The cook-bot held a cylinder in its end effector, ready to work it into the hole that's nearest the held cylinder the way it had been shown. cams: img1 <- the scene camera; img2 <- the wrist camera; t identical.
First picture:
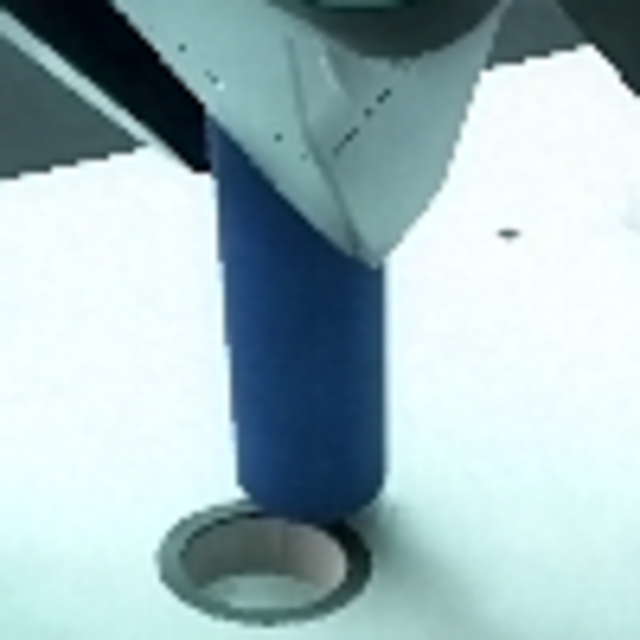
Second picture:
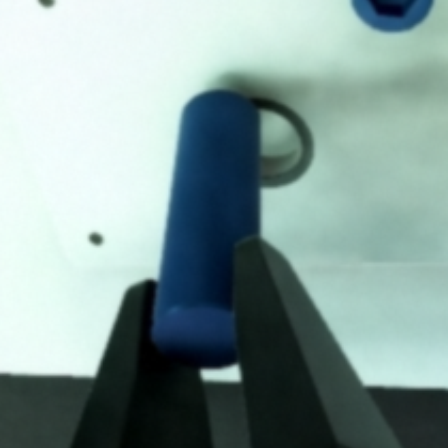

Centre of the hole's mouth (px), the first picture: [264, 559]
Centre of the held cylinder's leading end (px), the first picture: [311, 470]
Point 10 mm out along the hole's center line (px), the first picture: [266, 478]
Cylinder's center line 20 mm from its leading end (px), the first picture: [306, 328]
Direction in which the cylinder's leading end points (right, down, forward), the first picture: [-0.04, 0.59, 0.81]
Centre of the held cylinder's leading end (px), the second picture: [220, 119]
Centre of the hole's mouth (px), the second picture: [260, 144]
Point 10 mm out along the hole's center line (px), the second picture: [251, 172]
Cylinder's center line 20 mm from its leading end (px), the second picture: [215, 193]
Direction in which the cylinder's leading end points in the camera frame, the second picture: [0.03, -0.57, 0.82]
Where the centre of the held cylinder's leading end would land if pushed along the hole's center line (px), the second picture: [226, 107]
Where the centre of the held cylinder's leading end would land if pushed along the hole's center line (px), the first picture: [310, 507]
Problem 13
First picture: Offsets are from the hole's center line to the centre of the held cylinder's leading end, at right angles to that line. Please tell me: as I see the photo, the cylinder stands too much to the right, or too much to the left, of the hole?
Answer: Too much to the right
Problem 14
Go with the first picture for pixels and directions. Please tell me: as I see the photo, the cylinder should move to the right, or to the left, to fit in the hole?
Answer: To the left
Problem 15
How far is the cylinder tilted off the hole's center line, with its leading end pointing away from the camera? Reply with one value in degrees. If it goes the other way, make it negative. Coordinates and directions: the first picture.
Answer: 13
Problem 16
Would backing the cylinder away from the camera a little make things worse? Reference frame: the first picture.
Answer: Yes
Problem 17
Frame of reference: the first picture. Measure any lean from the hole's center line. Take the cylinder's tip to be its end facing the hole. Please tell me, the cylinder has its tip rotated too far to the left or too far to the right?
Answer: Too far to the right.
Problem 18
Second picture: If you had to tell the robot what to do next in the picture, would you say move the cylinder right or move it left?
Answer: I'd say move it right.
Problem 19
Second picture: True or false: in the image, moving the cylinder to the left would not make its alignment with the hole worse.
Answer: False
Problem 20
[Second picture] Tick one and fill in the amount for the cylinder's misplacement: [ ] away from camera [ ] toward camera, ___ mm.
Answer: Toward camera, 5 mm
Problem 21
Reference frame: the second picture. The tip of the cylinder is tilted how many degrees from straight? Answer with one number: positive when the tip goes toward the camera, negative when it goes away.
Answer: +5°
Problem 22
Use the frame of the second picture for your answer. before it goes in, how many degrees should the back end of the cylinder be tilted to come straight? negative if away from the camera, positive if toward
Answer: +5°
